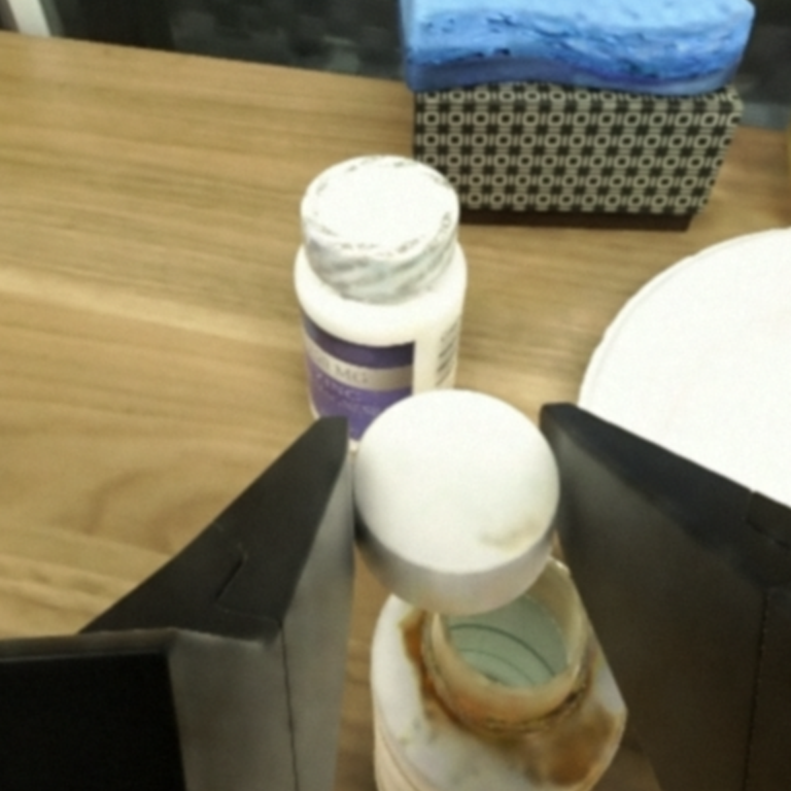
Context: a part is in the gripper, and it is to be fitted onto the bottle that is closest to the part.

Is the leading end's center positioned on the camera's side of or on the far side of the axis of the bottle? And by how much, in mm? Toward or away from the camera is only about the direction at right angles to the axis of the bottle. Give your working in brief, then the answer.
Leading end at [451, 515], bottle at [512, 614]
Gap along the axis ≈ 18.1 mm
Pushed straight on, it lands at [444, 570]
Its miss has a component of 21.9 px away from the camera
Scale that way ≈ 6.63 px/mm
Offset = 21.9 / 6.63 = 3.3 mm
=> 3.3 mm to the far side
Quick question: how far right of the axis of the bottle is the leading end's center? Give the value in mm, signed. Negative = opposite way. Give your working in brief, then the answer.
Leading end at [451, 515], bottle at [512, 614]
Gap along the axis ≈ 18.1 mm
Pushed straight on, it lands at [444, 570]
Its miss has a component of 76.2 px left
Scale that way ≈ 6.9 px/mm
Offset = 76.2 / 6.9 = 11.0 mm
=> -11.0
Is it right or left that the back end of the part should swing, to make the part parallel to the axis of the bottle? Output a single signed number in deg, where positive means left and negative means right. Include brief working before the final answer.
Leading end at [451, 515]
10 mm back along its center line: [453, 474]
If it were straight, that would be at [456, 478]
The difference has a component of 3.5 px left
At about 7.98 px/mm, that's 3.5 / 7.98 = 0.4 mm
Its back end leans asin(0.4 / 10) = 2° that way, so its leading end points right
=> -2
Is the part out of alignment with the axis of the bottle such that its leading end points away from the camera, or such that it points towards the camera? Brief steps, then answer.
Leading end at [451, 515]
10 mm back along its center line: [453, 474]
If it were straight, that would be at [456, 478]
The difference has a component of 3.7 px away from the camera
At about 7.07 px/mm, that's 3.7 / 7.07 = 0.5 mm
Its back end leans asin(0.5 / 10) = 3° that way, so its leading end points towards the camera
=> towards
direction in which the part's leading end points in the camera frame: [0.05, 0.75, 0.67]
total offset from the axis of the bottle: 11.5 mm
